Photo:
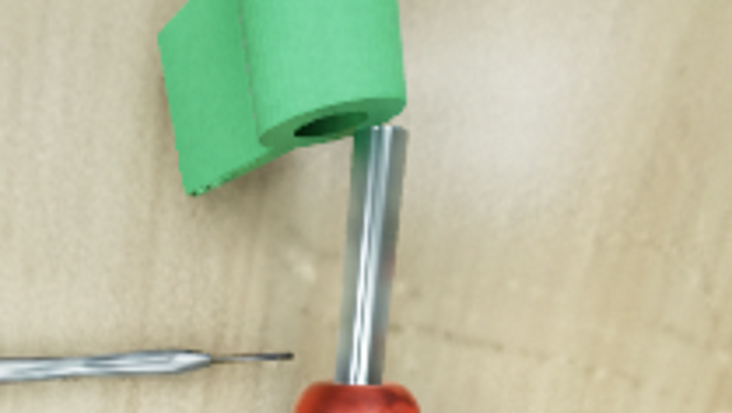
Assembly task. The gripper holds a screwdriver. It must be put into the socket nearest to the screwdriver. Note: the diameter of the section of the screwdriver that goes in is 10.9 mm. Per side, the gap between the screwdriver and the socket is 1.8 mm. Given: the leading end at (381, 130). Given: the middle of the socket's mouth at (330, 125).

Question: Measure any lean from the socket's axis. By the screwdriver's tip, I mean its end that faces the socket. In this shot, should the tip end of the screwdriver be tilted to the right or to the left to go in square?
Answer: It should be tilted to the left.
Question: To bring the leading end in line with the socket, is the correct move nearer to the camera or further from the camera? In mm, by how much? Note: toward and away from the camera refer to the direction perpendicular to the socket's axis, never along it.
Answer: Hard to tell from this view: probably between 14.0 mm nearer and 1.0 mm nearer. I'd look again from closer, or from another side.
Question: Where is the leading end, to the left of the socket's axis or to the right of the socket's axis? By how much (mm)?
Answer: Right, 9.3 mm
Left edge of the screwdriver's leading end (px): (353, 131)
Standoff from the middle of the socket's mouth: 2.1 mm
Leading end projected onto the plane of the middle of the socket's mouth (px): (380, 118)
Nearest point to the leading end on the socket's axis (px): (332, 137)
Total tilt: 12°
